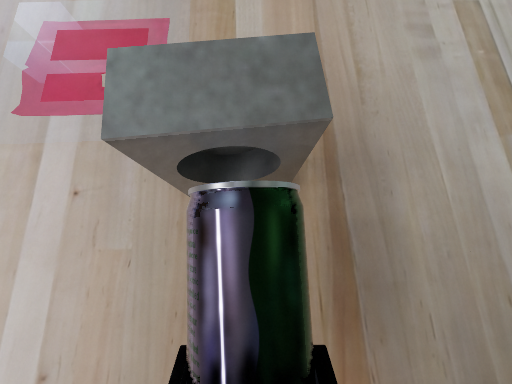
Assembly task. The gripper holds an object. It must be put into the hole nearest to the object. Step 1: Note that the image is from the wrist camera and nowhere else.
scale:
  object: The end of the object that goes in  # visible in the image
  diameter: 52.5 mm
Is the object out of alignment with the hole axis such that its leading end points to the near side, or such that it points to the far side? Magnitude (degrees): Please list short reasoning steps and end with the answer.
Leading end at [245, 189]
50 mm back along its center line: [249, 301]
If it were straight, that would be at [256, 306]
The difference has a component of 4.5 px to the far side
At about 0.72 px/mm, that's 4.5 / 0.72 = 6.2 mm
Its tail end leans asin(6.2 / 50) = 7° that way, so its leading end points to the near side
Final answer: near side, 7°
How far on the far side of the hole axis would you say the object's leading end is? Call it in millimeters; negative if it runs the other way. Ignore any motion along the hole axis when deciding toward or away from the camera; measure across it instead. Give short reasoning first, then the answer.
Leading end at [245, 189], hole at [230, 169]
Gap along the axis ≈ 16.4 mm
Pushed straight in, it lands at [241, 157]
Its miss has a component of 11.2 px to the near side
Scale that way ≈ 0.71 px/mm
Offset = 11.2 / 0.71 = 15.8 mm
Final answer: -15.8
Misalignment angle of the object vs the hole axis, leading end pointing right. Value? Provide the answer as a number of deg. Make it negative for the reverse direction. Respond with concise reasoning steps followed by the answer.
Leading end at [245, 189]
50 mm back along its center line: [249, 301]
If it were straight, that would be at [256, 306]
The difference has a component of 6.6 px left
At about 2.34 px/mm, that's 6.6 / 2.34 = 2.8 mm
Its tail end leans asin(2.8 / 50) = 3° that way, so its leading end points right
Final answer: 3
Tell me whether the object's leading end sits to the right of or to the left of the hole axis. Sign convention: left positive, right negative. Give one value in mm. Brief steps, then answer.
Leading end at [245, 189], hole at [230, 169]
Gap along the axis ≈ 16.4 mm
Pushed straight in, it lands at [241, 157]
Its miss has a component of 12.2 px right
Scale that way ≈ 1.91 px/mm
Offset = 12.2 / 1.91 = 6.4 mm
Final answer: -6.4
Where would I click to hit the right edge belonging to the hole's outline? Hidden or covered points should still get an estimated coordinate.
[280, 165]
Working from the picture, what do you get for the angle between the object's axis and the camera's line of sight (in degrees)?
83°
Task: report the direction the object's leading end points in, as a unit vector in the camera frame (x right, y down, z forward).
[-0.04, -0.99, 0.11]
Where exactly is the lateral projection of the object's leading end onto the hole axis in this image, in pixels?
[233, 197]
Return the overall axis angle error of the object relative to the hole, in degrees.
8°
